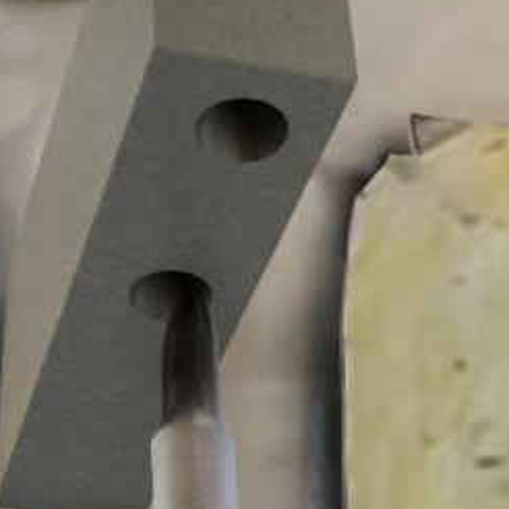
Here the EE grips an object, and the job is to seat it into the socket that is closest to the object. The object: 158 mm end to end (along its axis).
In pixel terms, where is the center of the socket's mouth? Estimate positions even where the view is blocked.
[169, 296]
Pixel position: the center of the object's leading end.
[192, 297]
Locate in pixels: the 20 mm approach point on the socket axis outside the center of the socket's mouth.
[171, 427]
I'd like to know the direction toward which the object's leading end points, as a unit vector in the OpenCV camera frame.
[0.01, -0.71, 0.70]
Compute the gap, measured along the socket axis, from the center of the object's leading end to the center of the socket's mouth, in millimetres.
1.7 mm
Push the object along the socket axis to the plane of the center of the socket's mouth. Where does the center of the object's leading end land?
[191, 286]
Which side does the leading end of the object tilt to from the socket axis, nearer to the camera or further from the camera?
Further
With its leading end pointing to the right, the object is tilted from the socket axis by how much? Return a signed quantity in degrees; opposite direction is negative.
+1
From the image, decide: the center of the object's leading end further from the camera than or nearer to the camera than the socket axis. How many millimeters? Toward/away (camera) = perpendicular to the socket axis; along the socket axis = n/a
Nearer, 2.1 mm
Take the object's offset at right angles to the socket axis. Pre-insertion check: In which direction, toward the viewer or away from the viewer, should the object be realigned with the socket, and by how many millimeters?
Away from the viewer, 2.1 mm
